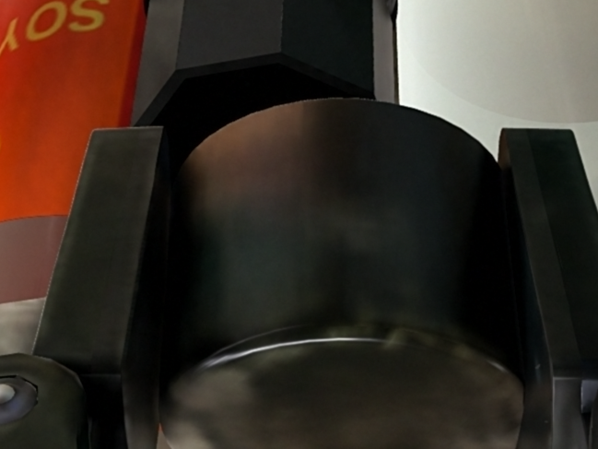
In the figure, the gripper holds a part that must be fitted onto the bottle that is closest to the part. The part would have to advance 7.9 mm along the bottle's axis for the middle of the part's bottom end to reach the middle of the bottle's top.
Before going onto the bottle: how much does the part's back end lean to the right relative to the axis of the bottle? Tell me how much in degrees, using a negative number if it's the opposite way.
1

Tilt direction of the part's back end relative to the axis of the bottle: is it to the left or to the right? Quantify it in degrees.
1° right

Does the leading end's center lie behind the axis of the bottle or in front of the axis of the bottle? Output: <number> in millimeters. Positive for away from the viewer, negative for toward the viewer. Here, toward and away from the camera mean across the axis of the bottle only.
-1

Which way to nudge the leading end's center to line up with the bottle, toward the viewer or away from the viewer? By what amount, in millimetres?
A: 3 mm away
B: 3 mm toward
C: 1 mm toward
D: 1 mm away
D

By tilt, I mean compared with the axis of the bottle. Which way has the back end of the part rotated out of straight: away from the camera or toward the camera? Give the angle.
Away from the camera, 4°

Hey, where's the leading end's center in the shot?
(338, 203)

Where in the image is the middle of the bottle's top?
(263, 146)

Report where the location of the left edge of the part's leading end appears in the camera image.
(170, 200)

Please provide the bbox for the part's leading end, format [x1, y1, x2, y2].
[171, 95, 508, 294]

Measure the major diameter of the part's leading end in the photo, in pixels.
337

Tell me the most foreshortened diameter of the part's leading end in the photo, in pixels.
199

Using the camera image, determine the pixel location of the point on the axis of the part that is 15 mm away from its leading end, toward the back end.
(341, 336)

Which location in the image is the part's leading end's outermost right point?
(508, 207)

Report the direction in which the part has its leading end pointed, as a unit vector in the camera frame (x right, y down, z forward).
[0.03, -0.72, 0.69]

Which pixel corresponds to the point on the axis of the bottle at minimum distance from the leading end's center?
(259, 205)

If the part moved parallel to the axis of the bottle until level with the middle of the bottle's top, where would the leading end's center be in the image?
(339, 144)

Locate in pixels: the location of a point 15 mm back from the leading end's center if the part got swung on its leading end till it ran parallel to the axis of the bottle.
(338, 329)

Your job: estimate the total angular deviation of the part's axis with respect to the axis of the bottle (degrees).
4
